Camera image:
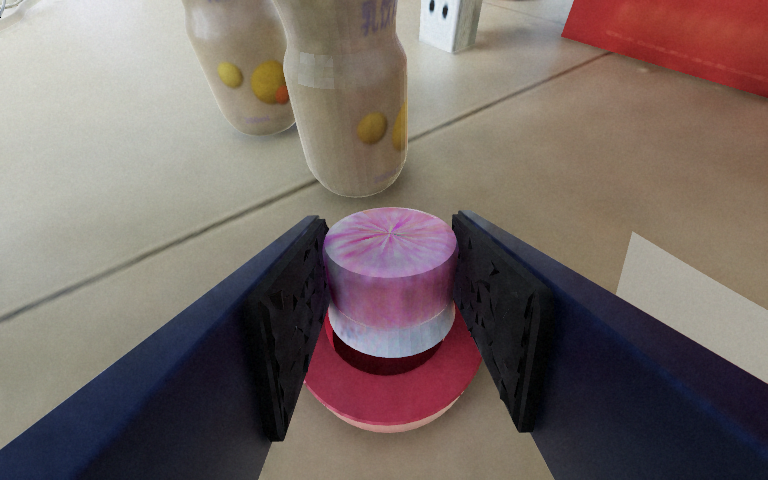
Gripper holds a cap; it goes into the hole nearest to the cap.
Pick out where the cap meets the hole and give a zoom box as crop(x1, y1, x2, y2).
crop(250, 180, 540, 470)
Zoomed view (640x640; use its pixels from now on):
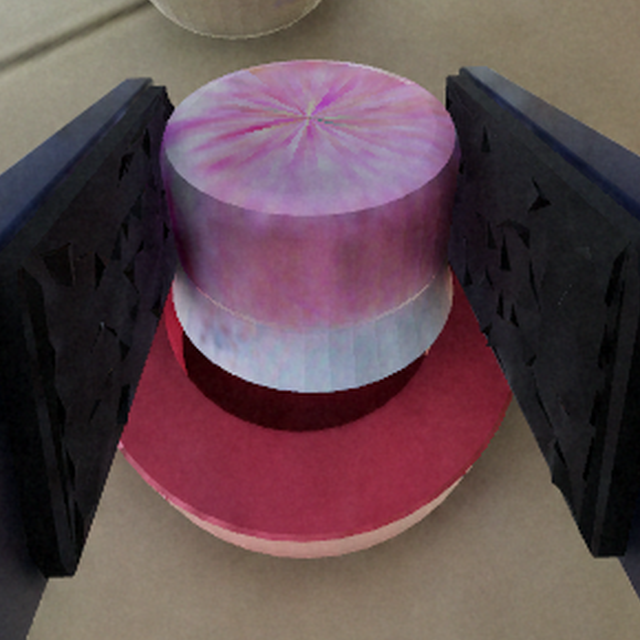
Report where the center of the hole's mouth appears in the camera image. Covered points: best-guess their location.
(300, 286)
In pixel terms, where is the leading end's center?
(312, 271)
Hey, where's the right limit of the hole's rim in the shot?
(436, 277)
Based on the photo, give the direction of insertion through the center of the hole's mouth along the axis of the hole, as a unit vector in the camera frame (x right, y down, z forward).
[0.04, 0.62, 0.78]
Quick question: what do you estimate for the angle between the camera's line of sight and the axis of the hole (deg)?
25°
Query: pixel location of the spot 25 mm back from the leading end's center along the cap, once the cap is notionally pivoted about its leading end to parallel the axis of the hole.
(307, 169)
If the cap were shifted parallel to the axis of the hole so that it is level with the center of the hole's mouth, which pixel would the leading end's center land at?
(313, 297)
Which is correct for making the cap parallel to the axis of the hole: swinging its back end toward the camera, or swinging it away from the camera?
toward
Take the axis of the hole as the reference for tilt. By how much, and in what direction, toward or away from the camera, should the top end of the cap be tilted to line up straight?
19° toward the camera
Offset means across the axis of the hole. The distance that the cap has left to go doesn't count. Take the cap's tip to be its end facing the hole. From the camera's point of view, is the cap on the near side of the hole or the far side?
The near side.
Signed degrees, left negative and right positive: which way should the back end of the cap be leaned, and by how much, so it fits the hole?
-2°
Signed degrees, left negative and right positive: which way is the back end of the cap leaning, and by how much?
+2°
